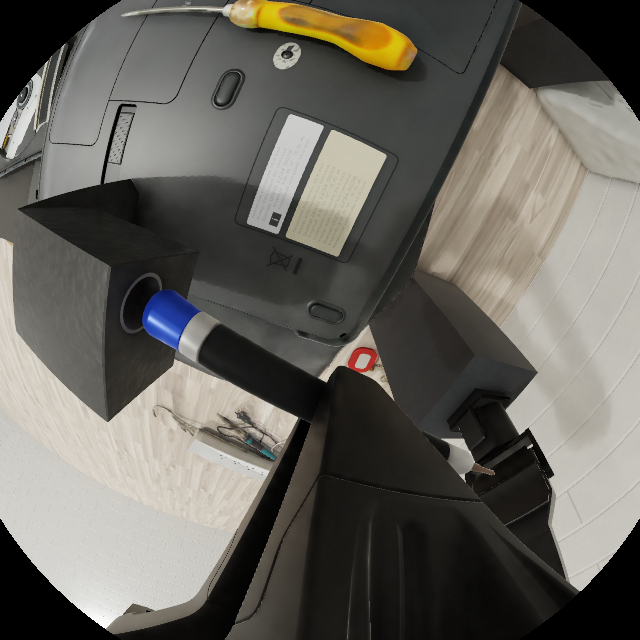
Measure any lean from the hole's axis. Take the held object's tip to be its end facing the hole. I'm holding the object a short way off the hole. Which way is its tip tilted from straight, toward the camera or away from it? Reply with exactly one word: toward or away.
toward

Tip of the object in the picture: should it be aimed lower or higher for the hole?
lower

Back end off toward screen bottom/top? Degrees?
Toward screen bottom, 4°
